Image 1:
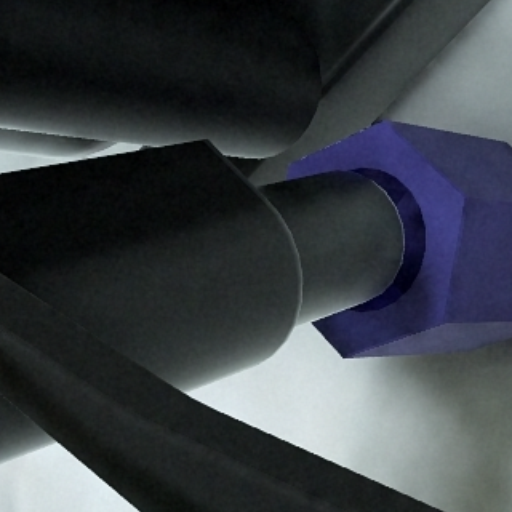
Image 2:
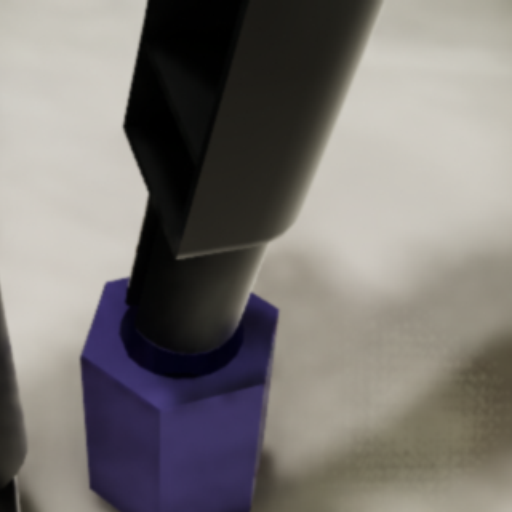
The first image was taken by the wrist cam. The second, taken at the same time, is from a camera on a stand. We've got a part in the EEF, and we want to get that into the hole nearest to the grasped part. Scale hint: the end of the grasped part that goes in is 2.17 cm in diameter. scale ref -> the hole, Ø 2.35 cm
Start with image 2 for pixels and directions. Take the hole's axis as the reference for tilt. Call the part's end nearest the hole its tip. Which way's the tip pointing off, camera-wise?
Away from the camera.

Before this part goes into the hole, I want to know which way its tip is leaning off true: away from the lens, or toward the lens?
Away from the lens

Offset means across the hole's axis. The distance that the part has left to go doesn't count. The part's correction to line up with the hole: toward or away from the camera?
Toward

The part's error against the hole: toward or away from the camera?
Away
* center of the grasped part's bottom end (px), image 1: (347, 235)
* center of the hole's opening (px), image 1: (361, 239)
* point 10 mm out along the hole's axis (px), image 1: (327, 237)
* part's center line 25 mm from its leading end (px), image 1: (256, 262)
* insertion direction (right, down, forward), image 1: [0.68, 0.06, 0.73]
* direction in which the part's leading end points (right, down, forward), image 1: [0.66, -0.13, 0.74]
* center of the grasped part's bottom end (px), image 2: (181, 310)
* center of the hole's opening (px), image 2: (181, 331)
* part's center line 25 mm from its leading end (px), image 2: (209, 219)
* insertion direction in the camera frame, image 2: [-0.01, 0.64, 0.77]
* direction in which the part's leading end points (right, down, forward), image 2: [-0.18, 0.56, 0.81]
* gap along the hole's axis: 5.0 mm
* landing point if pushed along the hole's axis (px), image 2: (181, 328)
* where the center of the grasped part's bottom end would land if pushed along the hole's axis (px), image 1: (364, 236)
